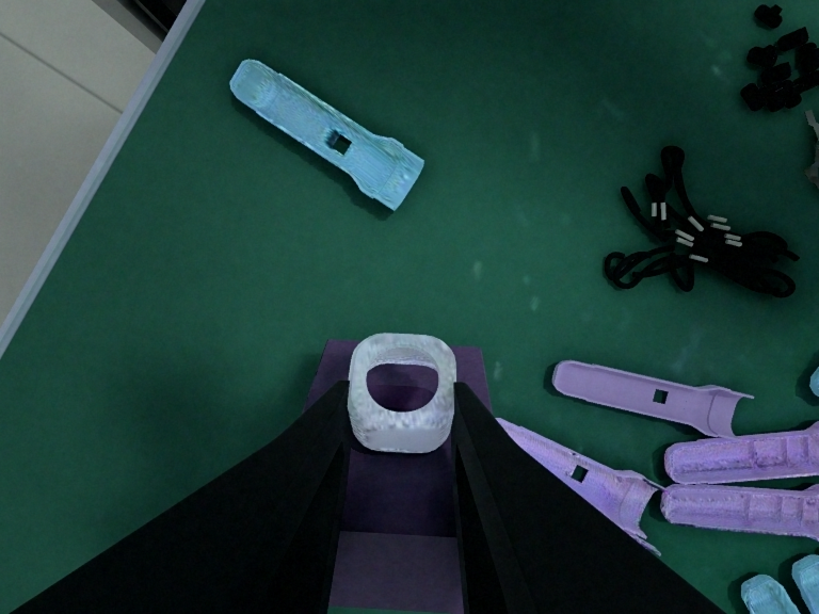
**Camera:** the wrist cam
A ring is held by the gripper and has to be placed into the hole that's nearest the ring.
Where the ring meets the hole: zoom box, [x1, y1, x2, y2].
[250, 260, 530, 540]
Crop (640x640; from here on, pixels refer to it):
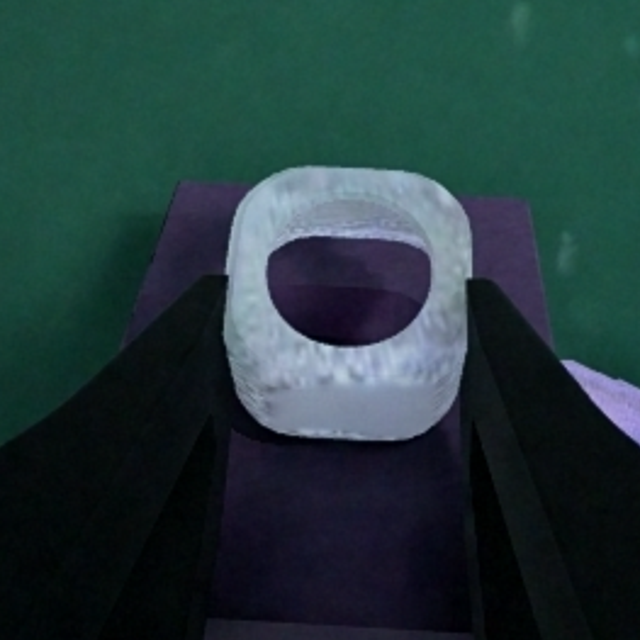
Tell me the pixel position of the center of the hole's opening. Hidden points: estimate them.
[331, 359]
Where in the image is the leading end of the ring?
[348, 327]
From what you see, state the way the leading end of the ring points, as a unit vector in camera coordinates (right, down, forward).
[-0.02, 0.59, 0.81]
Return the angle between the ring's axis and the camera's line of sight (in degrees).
24°
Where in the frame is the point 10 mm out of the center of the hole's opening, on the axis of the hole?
[333, 298]
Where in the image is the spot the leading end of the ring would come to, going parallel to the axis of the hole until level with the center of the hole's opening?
[345, 397]
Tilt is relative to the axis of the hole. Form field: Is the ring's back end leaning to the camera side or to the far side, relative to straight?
The back end leans 24° to the camera side.
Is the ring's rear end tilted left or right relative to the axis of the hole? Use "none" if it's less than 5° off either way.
none
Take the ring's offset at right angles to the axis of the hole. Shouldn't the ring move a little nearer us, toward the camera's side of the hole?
No
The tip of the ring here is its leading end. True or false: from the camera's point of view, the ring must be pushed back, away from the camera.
True
